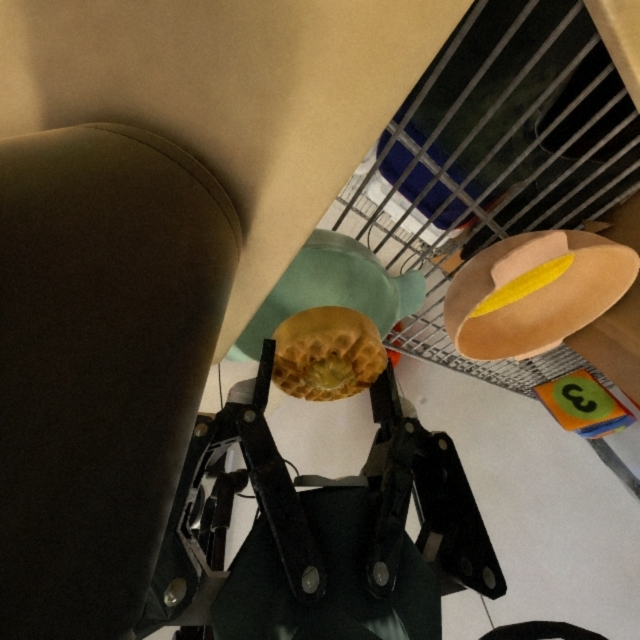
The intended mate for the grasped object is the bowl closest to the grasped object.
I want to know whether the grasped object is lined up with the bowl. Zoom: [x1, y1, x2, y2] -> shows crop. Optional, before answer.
[140, 180, 450, 490]
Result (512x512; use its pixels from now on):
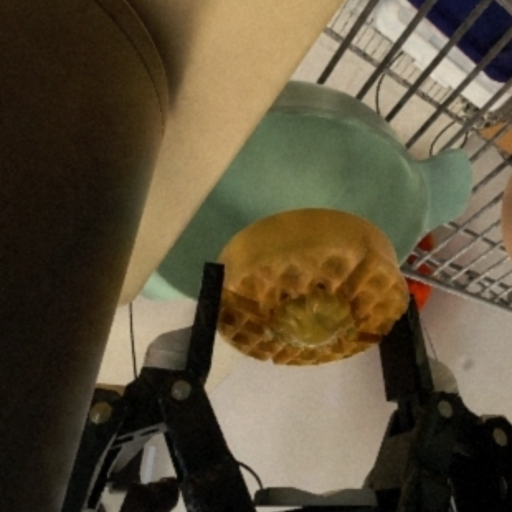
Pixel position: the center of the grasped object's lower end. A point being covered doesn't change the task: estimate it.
(306,274)
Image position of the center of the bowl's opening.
(285,240)
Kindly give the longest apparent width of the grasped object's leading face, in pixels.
177 px
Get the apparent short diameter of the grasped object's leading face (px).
118 px
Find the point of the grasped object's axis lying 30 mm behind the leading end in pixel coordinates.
(315,338)
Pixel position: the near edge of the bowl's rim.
(267,114)
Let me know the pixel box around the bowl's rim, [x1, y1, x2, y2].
[140, 114, 422, 314]
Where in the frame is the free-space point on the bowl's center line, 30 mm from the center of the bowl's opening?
(292,300)
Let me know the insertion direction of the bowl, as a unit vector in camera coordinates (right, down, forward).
[-0.10, -0.71, 0.70]
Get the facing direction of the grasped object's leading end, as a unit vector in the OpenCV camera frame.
[-0.09, -0.66, 0.75]
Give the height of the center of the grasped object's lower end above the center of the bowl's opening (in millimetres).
12.5 mm
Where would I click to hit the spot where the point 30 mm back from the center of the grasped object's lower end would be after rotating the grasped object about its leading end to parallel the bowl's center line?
(316,341)
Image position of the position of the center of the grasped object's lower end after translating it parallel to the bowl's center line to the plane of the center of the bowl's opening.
(303,251)
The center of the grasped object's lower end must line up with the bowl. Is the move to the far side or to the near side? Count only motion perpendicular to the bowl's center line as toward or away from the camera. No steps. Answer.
Near side
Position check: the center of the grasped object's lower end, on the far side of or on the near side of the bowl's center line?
Far side
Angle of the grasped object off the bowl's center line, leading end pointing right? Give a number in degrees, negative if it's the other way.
0
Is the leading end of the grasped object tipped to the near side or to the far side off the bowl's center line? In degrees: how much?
Far side, 4°
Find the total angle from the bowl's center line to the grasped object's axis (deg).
4°
